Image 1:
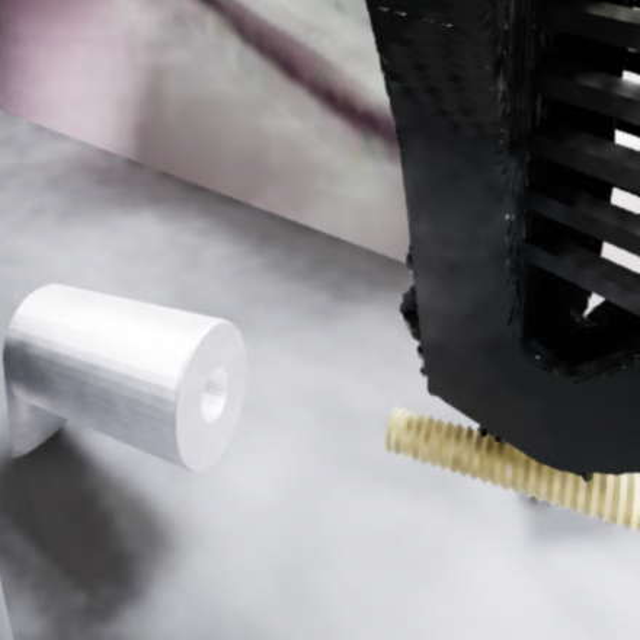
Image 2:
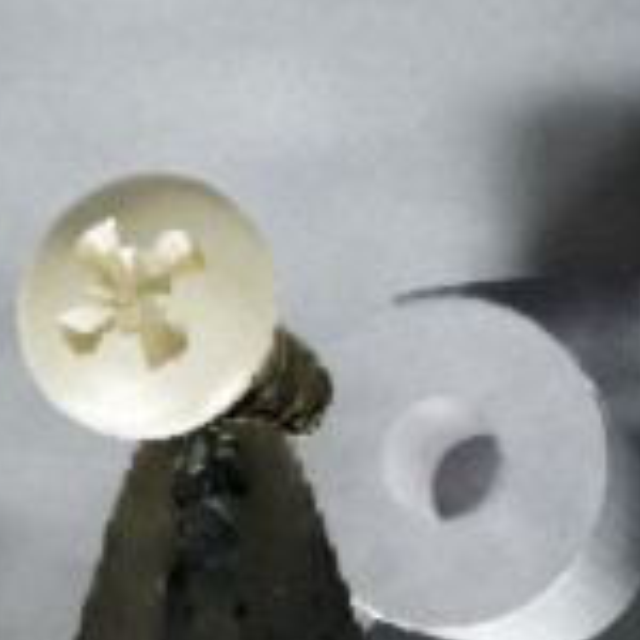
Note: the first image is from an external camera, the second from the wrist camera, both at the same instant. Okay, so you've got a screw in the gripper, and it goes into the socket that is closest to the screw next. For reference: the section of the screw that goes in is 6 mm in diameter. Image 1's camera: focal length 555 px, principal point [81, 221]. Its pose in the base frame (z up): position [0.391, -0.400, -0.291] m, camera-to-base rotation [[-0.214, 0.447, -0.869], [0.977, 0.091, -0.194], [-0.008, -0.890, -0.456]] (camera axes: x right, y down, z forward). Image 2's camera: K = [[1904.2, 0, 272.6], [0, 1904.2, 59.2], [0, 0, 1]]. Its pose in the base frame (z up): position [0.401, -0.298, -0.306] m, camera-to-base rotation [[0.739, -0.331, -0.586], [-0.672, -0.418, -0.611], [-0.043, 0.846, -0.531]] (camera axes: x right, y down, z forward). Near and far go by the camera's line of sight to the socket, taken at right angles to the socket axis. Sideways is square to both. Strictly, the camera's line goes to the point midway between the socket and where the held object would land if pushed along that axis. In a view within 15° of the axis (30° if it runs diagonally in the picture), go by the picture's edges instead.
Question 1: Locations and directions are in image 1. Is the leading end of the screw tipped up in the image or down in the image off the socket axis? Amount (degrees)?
up, 0.4°

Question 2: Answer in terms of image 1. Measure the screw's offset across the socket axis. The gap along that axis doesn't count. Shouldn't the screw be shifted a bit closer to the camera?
Yes

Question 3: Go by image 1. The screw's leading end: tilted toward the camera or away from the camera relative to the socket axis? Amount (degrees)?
away, 1.4°

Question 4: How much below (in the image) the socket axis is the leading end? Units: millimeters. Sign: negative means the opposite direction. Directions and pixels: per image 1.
-2.5

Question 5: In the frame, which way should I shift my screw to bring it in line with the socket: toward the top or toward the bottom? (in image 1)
bottom

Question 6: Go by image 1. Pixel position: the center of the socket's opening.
[215, 395]

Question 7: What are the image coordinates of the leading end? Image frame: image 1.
[392, 429]

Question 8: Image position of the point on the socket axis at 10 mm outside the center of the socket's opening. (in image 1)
[281, 416]

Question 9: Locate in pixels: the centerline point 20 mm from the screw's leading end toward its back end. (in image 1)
[604, 492]

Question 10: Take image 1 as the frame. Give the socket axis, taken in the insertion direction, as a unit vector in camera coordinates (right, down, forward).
[-0.76, -0.08, 0.65]

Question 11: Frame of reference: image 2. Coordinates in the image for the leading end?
[281, 392]

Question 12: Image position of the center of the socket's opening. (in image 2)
[442, 458]

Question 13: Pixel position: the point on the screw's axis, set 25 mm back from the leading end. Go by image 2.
[146, 304]

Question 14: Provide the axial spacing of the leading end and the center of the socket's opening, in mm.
22.4 mm

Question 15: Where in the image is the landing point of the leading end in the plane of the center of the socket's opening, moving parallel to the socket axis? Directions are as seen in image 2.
[369, 448]

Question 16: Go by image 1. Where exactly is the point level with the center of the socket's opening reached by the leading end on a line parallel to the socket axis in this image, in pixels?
[230, 382]

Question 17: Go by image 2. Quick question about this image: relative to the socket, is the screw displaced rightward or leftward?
It's displaced leftward.

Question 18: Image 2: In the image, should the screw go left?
No
